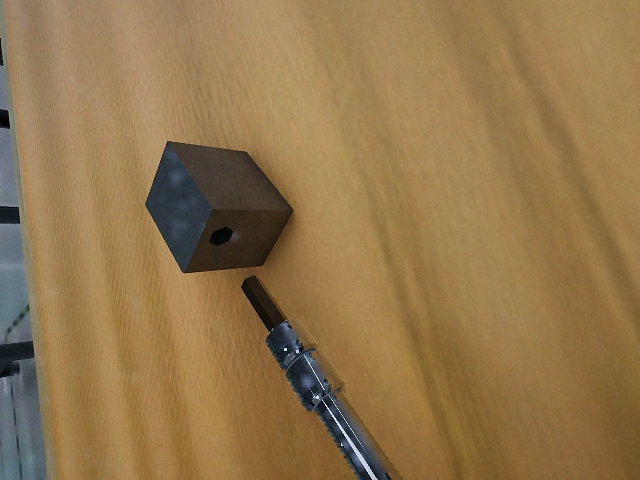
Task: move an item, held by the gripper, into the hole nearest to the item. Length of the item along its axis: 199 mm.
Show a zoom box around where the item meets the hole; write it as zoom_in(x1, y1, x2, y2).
zoom_in(150, 200, 330, 380)
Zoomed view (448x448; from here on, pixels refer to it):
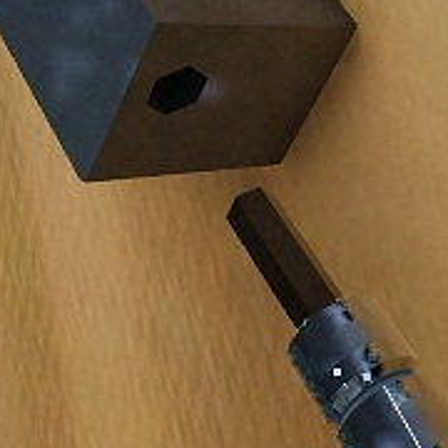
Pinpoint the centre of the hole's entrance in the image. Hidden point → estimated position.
(177, 90)
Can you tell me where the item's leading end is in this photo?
(247, 202)
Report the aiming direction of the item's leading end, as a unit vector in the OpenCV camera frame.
[-0.54, -0.63, 0.56]
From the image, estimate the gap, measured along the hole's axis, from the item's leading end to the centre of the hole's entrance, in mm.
20 mm
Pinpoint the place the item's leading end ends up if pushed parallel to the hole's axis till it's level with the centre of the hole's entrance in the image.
(180, 99)
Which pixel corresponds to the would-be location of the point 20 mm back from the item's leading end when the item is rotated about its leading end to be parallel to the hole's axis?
(324, 320)
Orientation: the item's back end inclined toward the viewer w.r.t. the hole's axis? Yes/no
Yes
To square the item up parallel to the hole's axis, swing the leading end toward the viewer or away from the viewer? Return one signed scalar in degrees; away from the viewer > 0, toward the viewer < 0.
-4
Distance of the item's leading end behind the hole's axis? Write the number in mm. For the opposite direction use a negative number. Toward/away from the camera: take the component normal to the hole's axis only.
+2
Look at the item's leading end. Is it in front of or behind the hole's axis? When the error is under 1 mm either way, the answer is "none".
Behind
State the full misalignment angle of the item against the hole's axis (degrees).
4°
